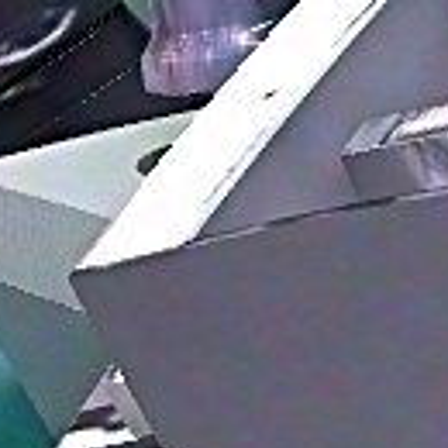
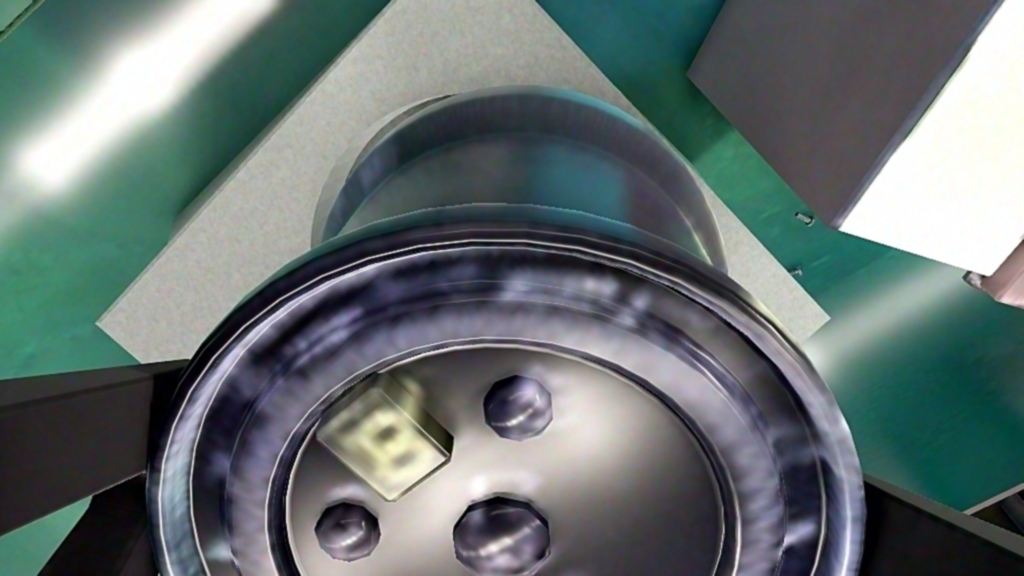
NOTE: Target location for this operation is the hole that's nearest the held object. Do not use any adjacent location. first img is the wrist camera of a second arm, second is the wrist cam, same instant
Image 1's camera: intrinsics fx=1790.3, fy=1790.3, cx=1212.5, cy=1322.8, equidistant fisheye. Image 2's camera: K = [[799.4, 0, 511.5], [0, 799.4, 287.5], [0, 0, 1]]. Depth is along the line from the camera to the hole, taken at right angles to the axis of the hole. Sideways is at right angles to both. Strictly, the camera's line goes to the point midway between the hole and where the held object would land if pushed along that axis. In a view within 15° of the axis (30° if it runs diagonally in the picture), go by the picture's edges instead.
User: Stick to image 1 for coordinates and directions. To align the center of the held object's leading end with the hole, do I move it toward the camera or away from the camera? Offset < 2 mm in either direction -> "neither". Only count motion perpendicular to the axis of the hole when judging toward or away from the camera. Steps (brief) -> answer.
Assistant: Image 1: leading end at (259, 66), hole at (246, 158)
Image 2: leading end at (521, 279), hole at (469, 257)
Let g be the gap along the axis, d the offset away from image 1's camera, and s the offset to the right in image 1
s ≈ 1.5 mm
In image 1 it looks 29.1 mm out along the axis: 0.97 g + 0.25 d = 29.1
In image 2 it looks 10.2 mm across the axis (right is positive): -0.93 d - 0.38 s = 10.2
Solving: g = 33.0 mm, d = -11.6 mm
Answer: away

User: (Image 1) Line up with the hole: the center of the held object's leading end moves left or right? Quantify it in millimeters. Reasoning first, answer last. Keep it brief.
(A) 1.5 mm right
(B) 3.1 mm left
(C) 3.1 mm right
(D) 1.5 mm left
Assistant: Leading end at (259, 66), hole at (246, 158)
Gap along the axis ≈ 33.0 mm
Pushed straight in, it lands at (250, 166)
Its miss has a component of 4.6 px right
Scale that way ≈ 3.13 px/mm
Offset = 4.6 / 3.13 = 1.5 mm
Answer: D

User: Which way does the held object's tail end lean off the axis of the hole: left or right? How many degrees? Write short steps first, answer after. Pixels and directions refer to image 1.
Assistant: Leading end at (259, 66)
20 mm back along its center line: (254, 5)
If it were straight, that would be at (265, 5)
The difference has a component of 10.8 px left
At about 3.27 px/mm, that's 10.8 / 3.27 = 3.3 mm
Its tail end leans asin(3.3 / 20) = 9° that way, so its leading end points right
Answer: left, 9 degrees
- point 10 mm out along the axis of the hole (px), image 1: (248, 128)
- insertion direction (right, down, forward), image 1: [-0.29, 0.64, 0.71]
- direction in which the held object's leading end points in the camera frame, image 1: [-0.12, 0.64, 0.76]
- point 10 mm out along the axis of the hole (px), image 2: (467, 266)
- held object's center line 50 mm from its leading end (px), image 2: (509, 435)
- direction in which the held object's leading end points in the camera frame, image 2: [0.04, -0.40, 0.91]
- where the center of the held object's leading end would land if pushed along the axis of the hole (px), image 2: (520, 245)
